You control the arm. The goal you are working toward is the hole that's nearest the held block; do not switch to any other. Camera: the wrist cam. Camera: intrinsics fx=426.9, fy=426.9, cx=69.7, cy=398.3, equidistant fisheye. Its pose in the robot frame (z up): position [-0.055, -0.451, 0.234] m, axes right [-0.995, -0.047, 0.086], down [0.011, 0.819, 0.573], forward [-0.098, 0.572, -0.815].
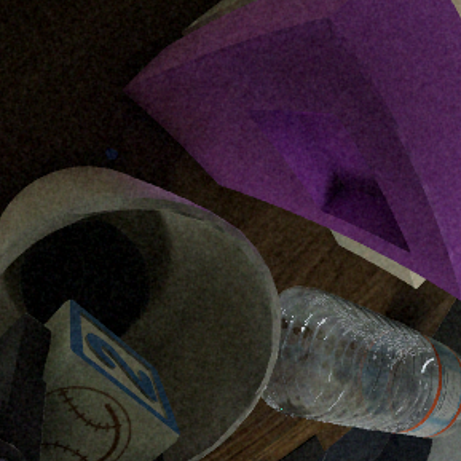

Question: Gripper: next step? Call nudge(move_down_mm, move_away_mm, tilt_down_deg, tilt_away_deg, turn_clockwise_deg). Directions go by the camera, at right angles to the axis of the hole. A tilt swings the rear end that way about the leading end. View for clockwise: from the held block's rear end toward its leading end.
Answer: nudge(2.9, 6.9, 0, -1, 7)
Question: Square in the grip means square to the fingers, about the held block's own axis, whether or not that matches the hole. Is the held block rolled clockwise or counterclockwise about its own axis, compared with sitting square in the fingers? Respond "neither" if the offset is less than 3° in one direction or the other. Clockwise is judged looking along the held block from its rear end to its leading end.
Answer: Counterclockwise
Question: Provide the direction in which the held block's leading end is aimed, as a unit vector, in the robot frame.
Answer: [-0.61, -0.79, 0.01]
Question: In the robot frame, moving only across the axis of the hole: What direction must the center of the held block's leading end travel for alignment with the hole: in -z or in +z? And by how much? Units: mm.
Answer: -z, 4.6 mm
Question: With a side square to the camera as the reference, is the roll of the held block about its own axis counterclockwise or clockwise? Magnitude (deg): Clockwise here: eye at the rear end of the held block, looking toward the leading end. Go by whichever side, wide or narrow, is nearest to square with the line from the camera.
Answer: Clockwise, 22°
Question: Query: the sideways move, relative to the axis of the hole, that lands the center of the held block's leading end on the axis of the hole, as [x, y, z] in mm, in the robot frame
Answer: [-4.7, 3.6, -4.6]
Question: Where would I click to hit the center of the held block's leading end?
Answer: [121, 361]
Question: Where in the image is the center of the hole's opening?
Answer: [327, 172]
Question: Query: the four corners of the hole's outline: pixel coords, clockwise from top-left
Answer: [243, 109], [333, 111], [411, 253], [321, 212]
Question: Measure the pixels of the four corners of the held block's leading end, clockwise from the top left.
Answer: [69, 297], [158, 370], [181, 437], [67, 347]
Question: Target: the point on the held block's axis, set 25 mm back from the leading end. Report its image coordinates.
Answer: [48, 433]
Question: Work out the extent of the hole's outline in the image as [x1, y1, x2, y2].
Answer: [243, 109, 411, 253]
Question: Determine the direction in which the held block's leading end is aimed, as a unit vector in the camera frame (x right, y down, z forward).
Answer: [0.64, -0.65, -0.40]
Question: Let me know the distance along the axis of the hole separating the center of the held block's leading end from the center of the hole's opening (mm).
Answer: 63.1 mm
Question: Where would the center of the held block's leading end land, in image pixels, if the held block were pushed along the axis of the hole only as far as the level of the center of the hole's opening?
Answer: [326, 154]
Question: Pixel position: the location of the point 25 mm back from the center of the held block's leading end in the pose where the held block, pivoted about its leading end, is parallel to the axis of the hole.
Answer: [48, 434]
